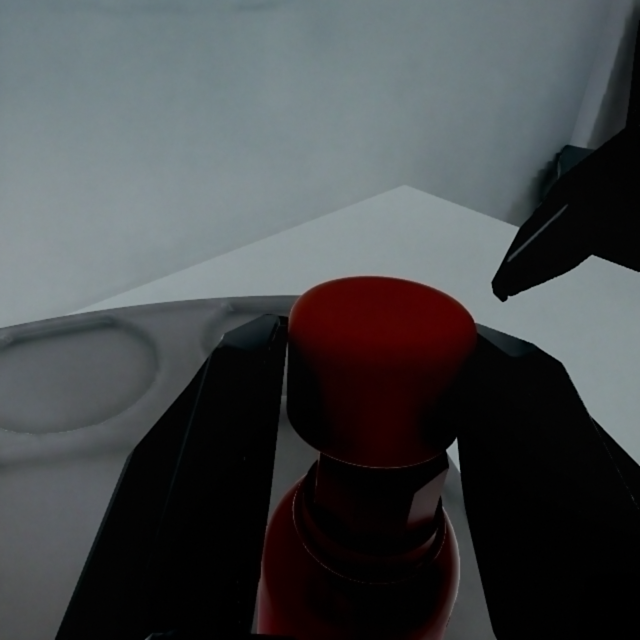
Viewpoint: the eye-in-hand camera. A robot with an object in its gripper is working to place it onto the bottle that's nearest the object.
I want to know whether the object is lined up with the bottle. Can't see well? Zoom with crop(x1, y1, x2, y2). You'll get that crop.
crop(180, 180, 540, 540)
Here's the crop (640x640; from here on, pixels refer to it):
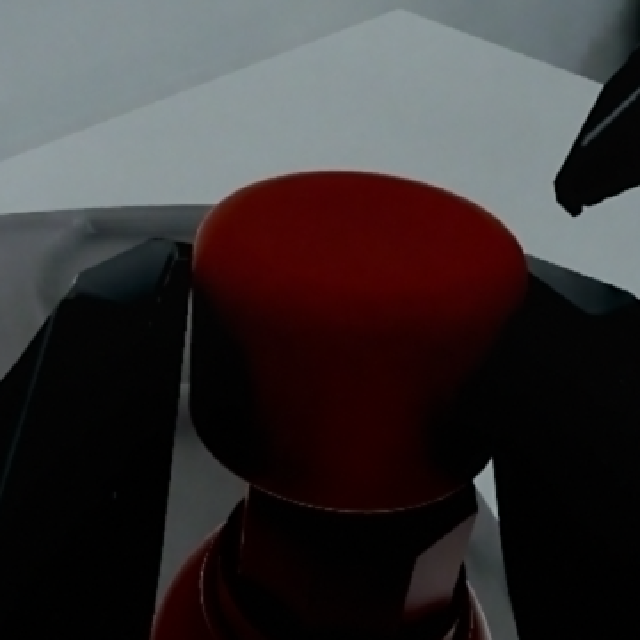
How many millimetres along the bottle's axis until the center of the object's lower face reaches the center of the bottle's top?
8.5 mm
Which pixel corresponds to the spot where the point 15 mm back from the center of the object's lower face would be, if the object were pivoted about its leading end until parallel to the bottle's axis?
(364, 288)
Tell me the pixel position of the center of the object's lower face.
(342, 409)
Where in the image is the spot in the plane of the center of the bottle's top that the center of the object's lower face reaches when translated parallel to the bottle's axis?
(331, 470)
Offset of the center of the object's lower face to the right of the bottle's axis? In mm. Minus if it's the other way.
-3.1
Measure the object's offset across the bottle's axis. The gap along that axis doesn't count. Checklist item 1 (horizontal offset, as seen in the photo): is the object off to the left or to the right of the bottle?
Left
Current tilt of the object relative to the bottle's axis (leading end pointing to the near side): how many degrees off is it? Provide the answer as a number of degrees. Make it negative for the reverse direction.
+6
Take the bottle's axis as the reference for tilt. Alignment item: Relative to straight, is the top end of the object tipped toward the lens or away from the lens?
The top end is tipped 6° away from the lens.
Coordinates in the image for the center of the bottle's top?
(362, 462)
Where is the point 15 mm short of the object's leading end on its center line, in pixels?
(356, 278)
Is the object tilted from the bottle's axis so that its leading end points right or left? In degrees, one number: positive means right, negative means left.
+3
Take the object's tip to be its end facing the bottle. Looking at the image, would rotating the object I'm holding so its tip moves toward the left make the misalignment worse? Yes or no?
No
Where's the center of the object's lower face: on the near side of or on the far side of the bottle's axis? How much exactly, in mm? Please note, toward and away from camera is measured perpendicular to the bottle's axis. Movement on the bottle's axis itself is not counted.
2.1 mm to the near side
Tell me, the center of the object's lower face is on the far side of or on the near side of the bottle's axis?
near side
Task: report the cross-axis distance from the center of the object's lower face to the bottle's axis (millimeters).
3.7
